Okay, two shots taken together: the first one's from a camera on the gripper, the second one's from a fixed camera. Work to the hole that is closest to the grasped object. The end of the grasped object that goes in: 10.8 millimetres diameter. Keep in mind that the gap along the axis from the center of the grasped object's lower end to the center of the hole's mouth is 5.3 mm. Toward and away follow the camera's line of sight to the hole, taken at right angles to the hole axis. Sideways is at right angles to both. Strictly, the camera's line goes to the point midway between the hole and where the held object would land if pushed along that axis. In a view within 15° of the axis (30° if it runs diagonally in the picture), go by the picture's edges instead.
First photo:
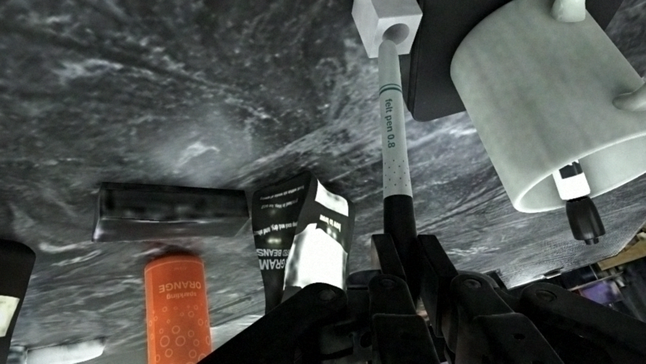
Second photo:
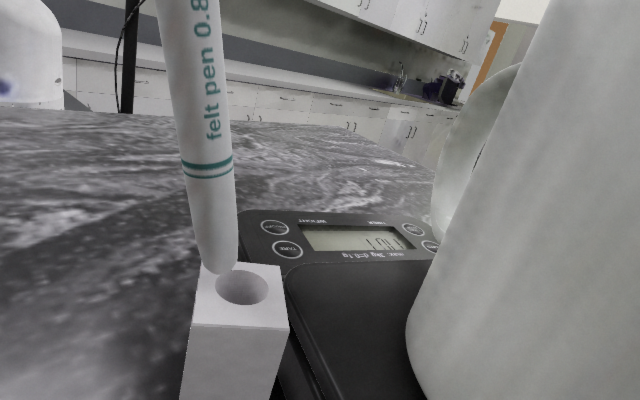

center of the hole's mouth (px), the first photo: [395, 35]
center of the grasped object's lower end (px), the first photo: [387, 43]
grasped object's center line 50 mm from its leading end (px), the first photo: [393, 126]
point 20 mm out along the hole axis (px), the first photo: [408, 62]
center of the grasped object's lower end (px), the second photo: [221, 268]
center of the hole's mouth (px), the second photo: [242, 286]
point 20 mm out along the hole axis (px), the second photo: [256, 224]
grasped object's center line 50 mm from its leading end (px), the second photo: [197, 73]
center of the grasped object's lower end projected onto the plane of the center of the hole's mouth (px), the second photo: [218, 284]
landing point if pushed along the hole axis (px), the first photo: [384, 36]

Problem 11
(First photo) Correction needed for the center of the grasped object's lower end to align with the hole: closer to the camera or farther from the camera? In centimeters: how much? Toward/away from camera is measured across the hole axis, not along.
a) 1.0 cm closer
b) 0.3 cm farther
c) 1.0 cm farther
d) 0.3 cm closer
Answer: b

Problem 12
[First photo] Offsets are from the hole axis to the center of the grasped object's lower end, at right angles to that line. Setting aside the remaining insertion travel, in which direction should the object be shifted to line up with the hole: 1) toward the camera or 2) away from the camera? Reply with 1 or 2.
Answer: 2

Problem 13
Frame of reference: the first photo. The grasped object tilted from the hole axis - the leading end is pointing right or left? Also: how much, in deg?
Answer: right, 14 deg

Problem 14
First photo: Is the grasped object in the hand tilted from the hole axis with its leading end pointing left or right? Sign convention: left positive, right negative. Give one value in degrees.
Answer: -14
